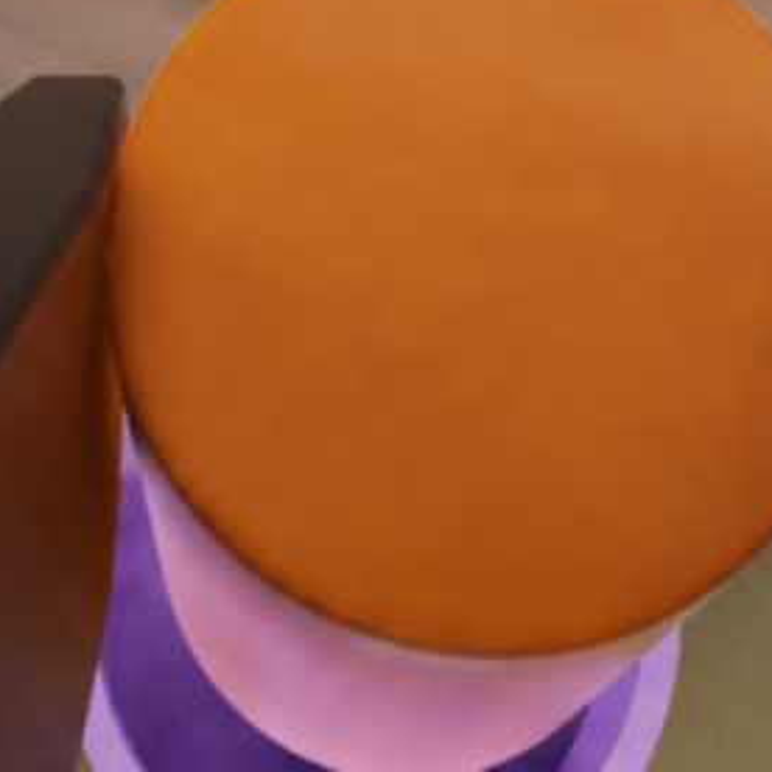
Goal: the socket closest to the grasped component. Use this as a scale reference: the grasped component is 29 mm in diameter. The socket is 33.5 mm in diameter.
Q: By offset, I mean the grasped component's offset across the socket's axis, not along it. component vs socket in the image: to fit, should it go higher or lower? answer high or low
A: low
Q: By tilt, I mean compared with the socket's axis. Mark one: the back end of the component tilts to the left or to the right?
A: left
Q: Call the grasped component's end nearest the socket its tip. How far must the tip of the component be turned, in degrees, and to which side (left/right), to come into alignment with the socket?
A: 2 degrees, left
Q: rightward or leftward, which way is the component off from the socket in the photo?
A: rightward
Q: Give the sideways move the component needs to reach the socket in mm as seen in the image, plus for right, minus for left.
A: -1.5 mm
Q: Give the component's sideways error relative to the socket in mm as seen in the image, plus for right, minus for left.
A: +1.5 mm
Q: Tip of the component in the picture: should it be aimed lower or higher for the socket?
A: higher
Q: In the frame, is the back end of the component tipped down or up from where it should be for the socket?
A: up
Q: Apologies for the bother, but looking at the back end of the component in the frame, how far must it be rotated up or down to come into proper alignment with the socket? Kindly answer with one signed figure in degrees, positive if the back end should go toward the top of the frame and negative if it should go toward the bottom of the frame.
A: -6°
